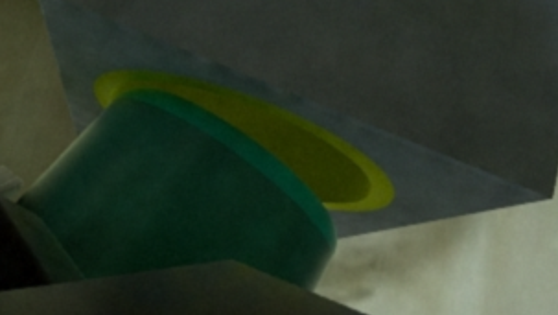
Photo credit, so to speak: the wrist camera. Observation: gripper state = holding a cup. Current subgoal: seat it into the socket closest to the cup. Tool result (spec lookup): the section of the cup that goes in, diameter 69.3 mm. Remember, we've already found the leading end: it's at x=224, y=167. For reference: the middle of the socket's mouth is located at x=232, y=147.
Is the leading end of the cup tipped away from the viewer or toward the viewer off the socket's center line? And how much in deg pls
away, 2.0°
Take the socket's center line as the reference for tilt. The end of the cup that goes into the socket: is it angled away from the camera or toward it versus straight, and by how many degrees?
Away from the camera, 2.0°
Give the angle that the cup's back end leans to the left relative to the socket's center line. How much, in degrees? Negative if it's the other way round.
14.1
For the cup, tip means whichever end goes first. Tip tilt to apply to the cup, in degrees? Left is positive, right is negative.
+14.1°
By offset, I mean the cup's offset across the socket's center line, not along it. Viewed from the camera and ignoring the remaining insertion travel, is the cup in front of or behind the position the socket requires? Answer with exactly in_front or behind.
in_front
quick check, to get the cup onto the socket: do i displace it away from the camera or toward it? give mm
away from the camera, 7.1 mm
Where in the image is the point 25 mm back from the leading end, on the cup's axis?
x=165, y=248
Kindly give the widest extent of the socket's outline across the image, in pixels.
277 px
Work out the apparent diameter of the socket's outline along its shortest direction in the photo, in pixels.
76 px
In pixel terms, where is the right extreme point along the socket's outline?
x=364, y=198
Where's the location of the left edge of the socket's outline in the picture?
x=111, y=100
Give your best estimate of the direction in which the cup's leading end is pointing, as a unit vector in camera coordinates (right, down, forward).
[0.60, -0.75, 0.27]
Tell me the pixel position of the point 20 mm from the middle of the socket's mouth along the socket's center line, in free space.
x=206, y=217
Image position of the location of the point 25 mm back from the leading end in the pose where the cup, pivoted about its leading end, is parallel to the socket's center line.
x=188, y=262
